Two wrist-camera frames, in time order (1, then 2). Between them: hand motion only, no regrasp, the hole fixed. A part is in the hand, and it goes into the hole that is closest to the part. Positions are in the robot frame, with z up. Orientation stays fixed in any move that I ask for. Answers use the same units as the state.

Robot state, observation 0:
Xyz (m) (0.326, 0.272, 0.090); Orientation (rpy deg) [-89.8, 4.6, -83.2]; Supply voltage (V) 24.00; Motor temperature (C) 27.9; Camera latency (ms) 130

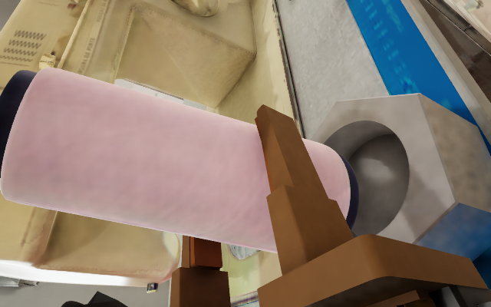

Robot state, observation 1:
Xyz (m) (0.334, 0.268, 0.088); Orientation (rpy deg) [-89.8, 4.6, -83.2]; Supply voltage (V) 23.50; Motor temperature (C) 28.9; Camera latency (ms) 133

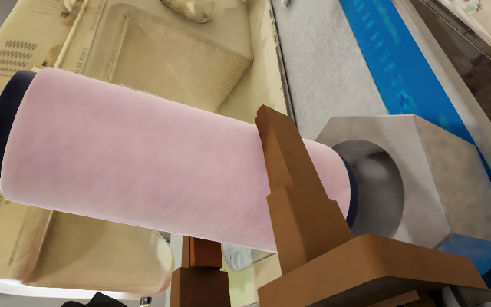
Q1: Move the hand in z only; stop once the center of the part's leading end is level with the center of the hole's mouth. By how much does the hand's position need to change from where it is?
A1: (0.000, 0.000, -0.001)
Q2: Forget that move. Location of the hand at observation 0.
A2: (0.326, 0.272, 0.090)
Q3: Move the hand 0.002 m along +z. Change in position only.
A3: (0.000, 0.000, 0.002)
